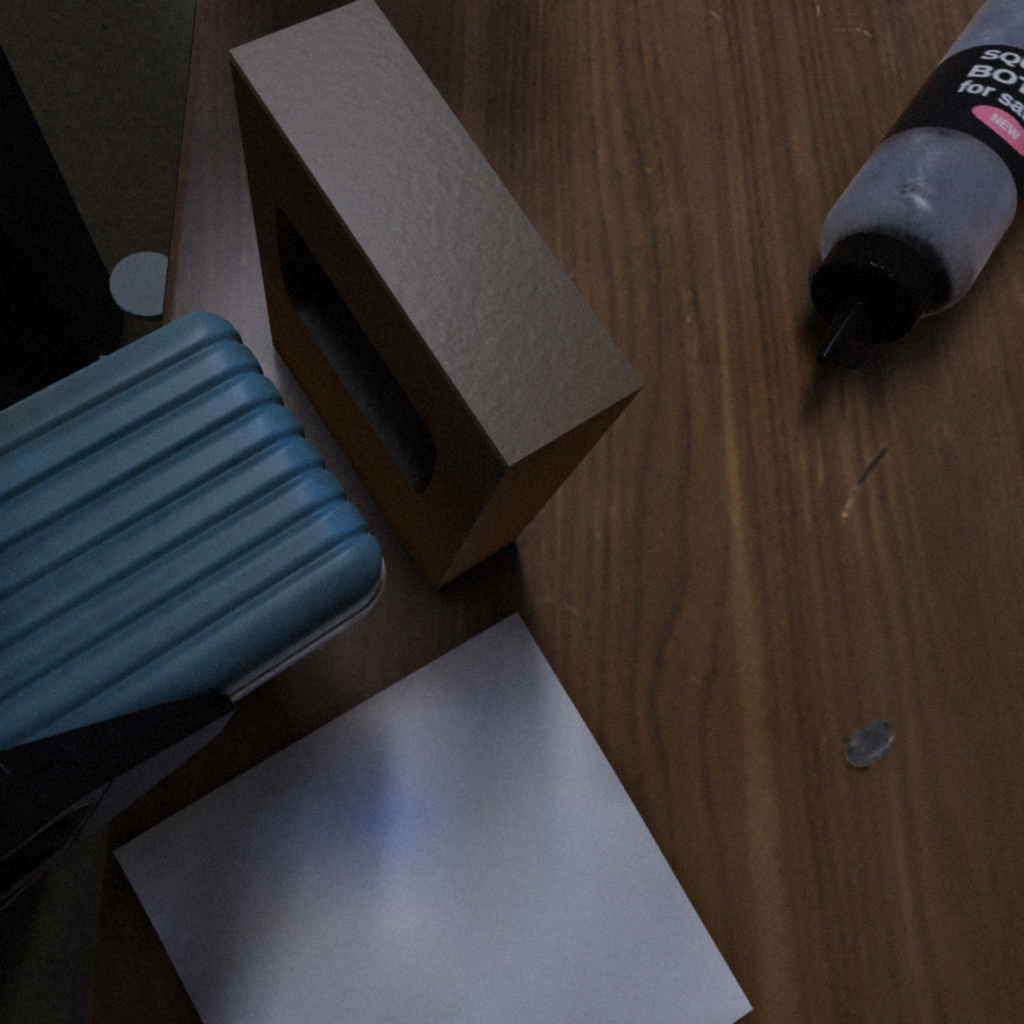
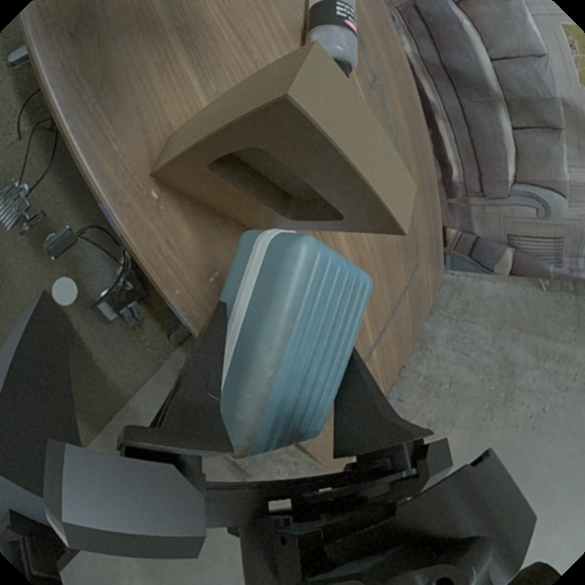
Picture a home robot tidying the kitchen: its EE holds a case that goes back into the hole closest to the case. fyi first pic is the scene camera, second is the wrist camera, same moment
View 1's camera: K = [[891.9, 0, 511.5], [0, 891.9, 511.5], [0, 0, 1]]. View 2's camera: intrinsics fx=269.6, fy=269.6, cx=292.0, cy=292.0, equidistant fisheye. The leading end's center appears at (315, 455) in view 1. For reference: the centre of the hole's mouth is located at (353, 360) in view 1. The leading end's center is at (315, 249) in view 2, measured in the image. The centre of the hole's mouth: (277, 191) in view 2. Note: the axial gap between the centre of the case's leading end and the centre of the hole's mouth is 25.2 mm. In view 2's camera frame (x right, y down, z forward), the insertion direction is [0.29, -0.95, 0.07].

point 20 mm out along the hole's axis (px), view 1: (286, 395)
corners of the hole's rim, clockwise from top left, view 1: (271, 191), (442, 448), (422, 504), (282, 291)
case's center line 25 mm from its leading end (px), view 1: (221, 511)
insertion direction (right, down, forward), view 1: [0.81, -0.50, 0.30]
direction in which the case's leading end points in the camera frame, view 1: [0.81, -0.53, 0.26]
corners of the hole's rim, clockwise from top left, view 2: (201, 165), (256, 142), (349, 221), (290, 221)
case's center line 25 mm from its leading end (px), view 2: (301, 293)
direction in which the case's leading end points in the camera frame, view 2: [0.31, -0.95, 0.03]
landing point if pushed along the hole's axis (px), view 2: (327, 209)
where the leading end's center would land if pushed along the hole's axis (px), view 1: (405, 405)
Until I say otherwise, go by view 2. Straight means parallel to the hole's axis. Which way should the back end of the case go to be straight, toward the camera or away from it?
Toward the camera, by 3°.
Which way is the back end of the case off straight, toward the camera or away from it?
Away from the camera, by 3°.
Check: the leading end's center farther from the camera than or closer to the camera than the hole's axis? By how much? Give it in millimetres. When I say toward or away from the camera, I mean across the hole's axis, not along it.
2.3 mm farther
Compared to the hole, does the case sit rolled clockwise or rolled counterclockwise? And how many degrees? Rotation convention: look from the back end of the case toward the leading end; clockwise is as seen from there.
1 deg clockwise
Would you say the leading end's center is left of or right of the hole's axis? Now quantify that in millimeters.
30.2 mm right
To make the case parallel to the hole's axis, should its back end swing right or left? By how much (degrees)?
1 deg right
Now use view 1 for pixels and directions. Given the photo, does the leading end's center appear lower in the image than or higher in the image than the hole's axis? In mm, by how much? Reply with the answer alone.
16.2 mm lower
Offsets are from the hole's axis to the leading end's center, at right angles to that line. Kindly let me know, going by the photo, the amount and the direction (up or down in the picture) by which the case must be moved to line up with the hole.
Up, 16.2 mm
